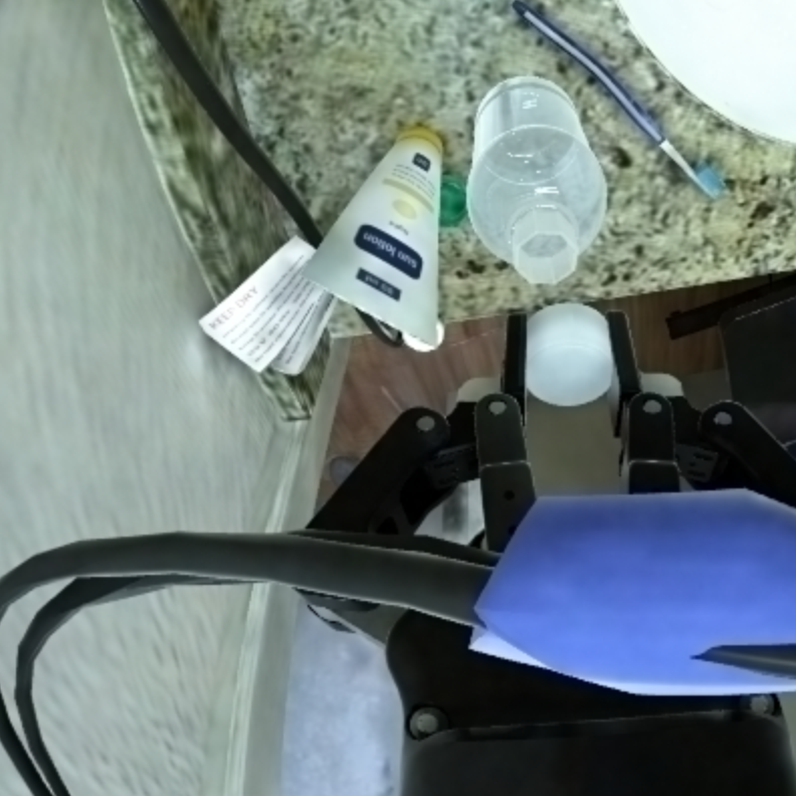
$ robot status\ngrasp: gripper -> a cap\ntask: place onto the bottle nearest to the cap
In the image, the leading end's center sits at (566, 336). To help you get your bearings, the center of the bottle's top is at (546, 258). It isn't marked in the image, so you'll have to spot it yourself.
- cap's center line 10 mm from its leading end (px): (568, 357)
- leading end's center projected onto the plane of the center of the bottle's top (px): (558, 290)
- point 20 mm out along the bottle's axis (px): (551, 291)
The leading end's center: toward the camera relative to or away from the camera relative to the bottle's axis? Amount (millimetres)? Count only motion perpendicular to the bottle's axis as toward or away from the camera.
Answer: away, 14.6 mm
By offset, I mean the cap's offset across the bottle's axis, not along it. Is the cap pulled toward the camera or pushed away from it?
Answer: pushed
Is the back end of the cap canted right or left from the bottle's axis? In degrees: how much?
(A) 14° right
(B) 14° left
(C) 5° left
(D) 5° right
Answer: C
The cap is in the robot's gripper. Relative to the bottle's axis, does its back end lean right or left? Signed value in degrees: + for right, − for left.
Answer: -5
